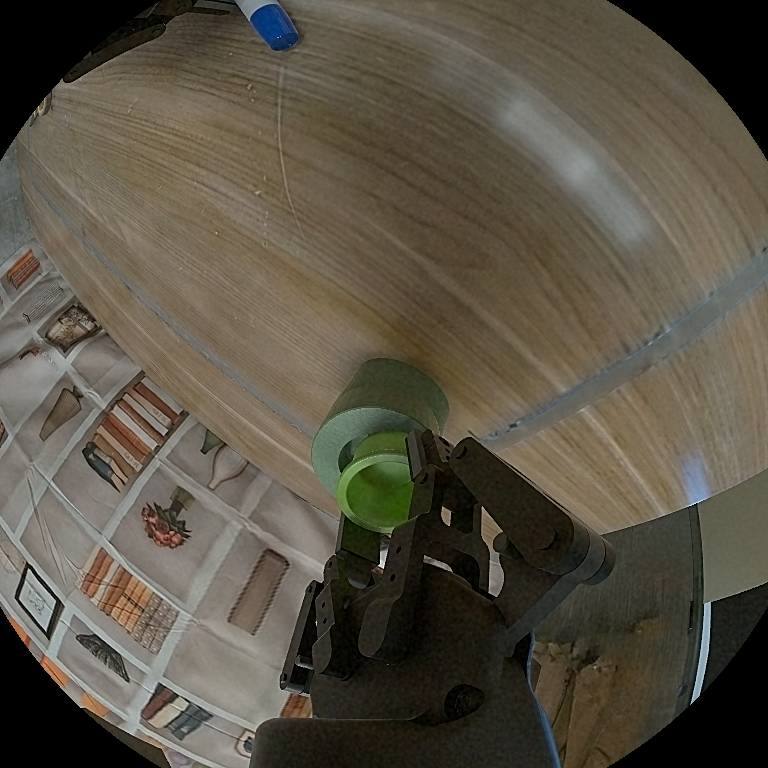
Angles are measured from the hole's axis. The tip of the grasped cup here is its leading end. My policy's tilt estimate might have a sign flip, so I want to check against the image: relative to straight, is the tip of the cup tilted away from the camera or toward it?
The tip is tilted away from the camera.
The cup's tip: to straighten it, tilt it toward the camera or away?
Toward, by 4°.
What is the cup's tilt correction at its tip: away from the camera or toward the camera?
The tip needs 4° toward the camera.
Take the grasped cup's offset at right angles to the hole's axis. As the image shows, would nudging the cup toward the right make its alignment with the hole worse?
Yes
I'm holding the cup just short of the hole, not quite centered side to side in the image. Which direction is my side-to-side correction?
Leftward.
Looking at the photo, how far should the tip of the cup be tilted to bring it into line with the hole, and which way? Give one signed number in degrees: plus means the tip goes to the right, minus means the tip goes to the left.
4°
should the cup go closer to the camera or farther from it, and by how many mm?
farther from the camera, 11 mm
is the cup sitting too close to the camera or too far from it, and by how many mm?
too close to the camera, 11 mm
